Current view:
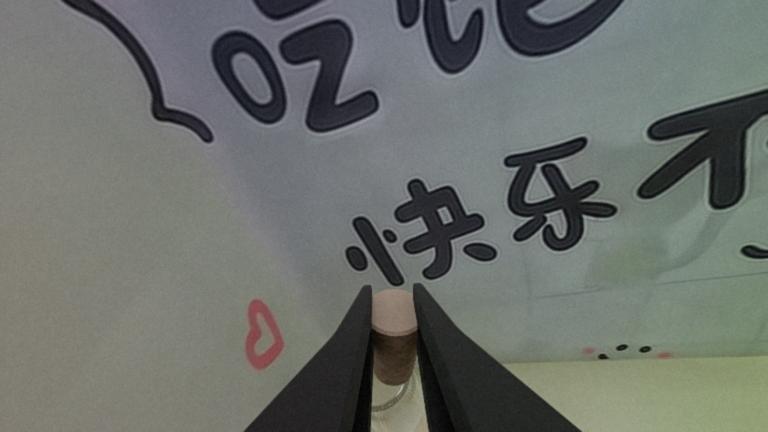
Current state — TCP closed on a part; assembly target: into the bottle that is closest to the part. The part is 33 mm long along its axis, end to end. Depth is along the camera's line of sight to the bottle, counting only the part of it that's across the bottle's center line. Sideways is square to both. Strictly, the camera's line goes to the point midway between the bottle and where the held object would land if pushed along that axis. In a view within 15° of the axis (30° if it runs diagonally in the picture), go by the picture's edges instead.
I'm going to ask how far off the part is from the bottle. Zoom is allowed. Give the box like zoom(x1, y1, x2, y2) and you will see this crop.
zoom(310, 250, 460, 400)
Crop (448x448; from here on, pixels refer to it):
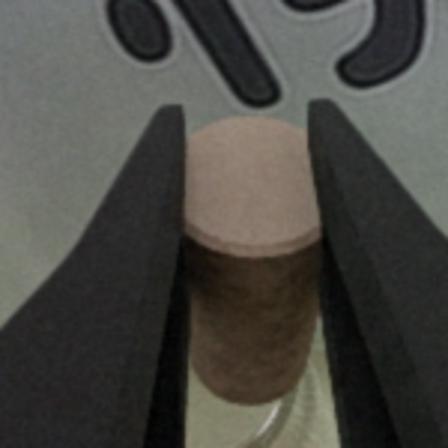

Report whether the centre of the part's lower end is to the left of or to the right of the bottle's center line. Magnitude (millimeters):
Right, 6.6 mm

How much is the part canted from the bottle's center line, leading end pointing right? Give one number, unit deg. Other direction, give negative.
-18
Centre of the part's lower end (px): (248, 351)
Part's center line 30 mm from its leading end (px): (252, 195)
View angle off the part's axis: 35°
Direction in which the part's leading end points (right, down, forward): [0.00, 0.89, 0.46]
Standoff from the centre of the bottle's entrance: 2.5 mm
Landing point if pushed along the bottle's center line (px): (253, 360)
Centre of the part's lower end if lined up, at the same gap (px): (198, 361)
